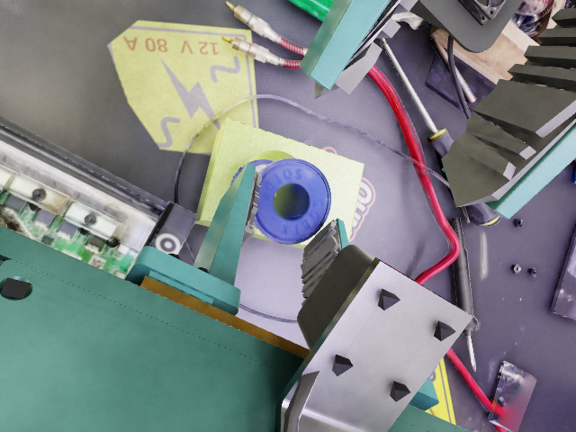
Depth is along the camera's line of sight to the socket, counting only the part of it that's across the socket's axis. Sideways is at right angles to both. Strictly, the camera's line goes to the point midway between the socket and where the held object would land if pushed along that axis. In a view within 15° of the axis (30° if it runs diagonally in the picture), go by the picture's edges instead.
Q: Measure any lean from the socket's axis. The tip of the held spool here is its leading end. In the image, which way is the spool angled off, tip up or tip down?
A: Tip up
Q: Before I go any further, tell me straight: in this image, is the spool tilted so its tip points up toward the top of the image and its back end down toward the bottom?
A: Yes
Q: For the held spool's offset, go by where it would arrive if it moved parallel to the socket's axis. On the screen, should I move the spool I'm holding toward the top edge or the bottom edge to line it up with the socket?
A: top
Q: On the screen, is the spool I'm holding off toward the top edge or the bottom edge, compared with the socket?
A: bottom
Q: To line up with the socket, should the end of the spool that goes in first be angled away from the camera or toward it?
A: toward
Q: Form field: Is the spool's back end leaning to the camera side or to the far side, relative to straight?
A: The back end leans 6° to the camera side.
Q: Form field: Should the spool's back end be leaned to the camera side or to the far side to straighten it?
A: The back end should be leaned 6° to the far side.
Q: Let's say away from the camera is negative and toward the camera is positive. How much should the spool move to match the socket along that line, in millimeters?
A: -13.3 mm
